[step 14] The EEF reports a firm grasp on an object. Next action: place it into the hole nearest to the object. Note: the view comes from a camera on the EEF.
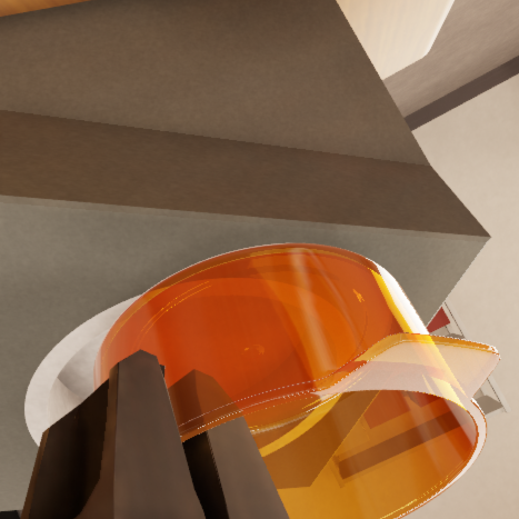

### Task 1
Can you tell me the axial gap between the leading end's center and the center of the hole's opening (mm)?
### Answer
4
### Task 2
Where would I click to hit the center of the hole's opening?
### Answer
(197, 398)
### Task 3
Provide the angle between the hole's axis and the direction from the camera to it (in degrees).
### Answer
57
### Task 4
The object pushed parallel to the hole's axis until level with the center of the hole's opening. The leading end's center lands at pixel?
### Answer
(247, 340)
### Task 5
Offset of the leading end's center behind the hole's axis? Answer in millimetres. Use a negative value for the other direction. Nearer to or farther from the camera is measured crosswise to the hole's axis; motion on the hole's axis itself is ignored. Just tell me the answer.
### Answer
-20
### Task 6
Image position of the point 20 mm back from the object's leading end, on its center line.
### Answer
(271, 419)
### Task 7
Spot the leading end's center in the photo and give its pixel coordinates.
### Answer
(251, 350)
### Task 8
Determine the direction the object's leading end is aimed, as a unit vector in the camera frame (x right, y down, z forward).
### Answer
[-0.19, -0.71, 0.68]
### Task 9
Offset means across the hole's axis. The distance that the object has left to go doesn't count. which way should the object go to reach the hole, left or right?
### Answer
left
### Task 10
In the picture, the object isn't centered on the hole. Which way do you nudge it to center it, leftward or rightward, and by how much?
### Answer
Leftward, 17 mm
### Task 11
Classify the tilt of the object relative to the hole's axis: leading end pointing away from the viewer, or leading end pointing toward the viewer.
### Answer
Toward
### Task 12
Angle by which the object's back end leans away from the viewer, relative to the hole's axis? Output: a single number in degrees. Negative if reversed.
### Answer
2
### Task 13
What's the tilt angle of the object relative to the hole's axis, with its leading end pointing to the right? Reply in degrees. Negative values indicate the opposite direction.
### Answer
2
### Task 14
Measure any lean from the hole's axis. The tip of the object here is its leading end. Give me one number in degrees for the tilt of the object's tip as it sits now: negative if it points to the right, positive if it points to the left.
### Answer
-2°
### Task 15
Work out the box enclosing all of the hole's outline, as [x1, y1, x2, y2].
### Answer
[47, 295, 336, 473]
